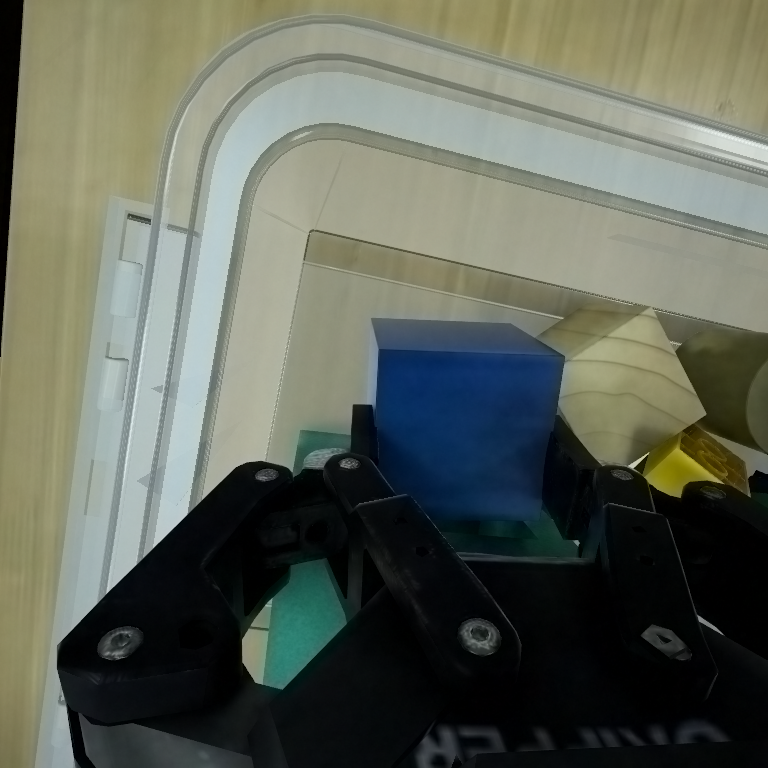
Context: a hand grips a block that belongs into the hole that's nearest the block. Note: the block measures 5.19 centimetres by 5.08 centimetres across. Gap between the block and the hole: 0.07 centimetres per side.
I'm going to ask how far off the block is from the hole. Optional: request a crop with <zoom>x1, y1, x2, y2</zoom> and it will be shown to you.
<zoom>300, 250, 620, 570</zoom>
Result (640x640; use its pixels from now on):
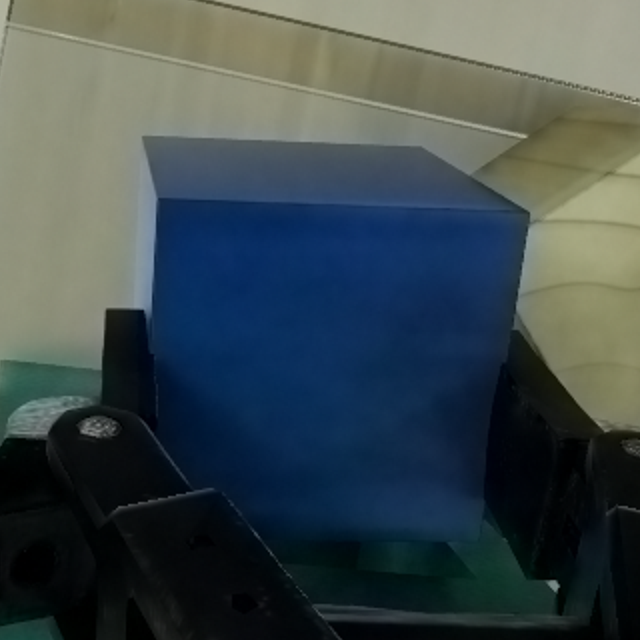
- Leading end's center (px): (283, 463)
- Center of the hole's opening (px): (275, 497)
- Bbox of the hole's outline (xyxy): [115, 432, 478, 579]
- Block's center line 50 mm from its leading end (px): (309, 180)
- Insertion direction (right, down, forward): [-0.14, 0.98, 0.16]
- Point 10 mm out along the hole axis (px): (284, 443)
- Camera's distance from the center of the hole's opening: 18.9 cm
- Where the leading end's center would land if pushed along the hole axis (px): (277, 498)
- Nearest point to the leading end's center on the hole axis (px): (280, 462)

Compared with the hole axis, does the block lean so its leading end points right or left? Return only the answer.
Right

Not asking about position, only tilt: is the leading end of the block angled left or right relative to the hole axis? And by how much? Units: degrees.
Right, 4 degrees

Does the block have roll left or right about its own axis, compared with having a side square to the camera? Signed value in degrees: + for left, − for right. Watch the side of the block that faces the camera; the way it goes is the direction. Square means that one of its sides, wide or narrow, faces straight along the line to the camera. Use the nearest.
-12

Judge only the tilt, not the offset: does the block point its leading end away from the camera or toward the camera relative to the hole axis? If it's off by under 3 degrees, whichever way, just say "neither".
Away

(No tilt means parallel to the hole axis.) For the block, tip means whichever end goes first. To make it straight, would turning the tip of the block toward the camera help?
Yes

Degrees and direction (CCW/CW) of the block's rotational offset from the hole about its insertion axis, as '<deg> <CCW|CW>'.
2 CW

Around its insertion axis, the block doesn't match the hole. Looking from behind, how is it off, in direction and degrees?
Clockwise by 2°
